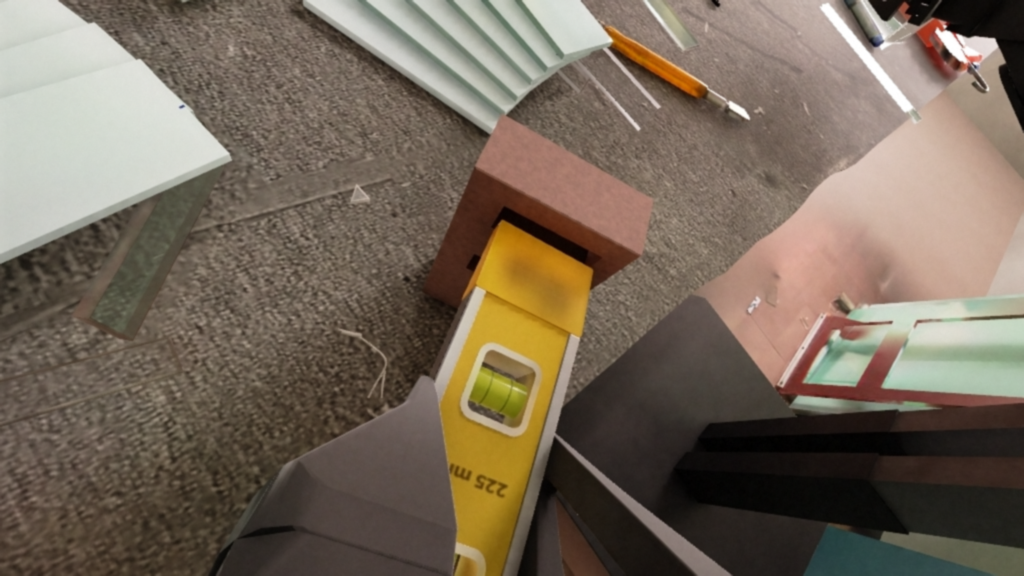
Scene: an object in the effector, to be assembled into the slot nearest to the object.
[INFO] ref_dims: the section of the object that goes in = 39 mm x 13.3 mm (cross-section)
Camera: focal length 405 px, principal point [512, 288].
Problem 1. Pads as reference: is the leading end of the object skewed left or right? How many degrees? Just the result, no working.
right, 0.3 degrees
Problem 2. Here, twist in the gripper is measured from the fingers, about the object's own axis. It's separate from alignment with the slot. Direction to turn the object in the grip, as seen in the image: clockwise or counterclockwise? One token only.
clockwise
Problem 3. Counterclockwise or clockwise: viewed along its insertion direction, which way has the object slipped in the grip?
It has slipped counterclockwise in the grip.
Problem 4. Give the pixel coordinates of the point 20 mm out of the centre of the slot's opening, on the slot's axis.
[530, 285]
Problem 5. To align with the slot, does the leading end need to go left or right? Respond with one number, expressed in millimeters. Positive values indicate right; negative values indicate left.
-0.4
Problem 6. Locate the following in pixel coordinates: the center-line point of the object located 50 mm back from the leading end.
[499, 374]
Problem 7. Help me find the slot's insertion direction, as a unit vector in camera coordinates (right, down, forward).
[0.31, -0.83, 0.46]
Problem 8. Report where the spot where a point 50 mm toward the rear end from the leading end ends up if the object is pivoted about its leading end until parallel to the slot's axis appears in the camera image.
[499, 374]
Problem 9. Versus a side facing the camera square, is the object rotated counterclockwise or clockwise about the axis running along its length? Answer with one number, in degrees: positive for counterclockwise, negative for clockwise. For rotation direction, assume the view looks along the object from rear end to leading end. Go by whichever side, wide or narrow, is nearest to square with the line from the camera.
-16.5
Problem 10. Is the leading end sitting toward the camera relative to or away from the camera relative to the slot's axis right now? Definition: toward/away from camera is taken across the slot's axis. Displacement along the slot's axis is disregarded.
toward
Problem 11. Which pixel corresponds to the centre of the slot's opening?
[545, 242]
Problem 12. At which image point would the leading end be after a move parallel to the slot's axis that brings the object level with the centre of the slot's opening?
[547, 238]
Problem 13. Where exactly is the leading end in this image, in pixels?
[544, 249]
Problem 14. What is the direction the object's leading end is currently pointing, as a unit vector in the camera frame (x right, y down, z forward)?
[0.31, -0.83, 0.46]
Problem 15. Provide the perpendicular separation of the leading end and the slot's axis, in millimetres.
2.6 mm
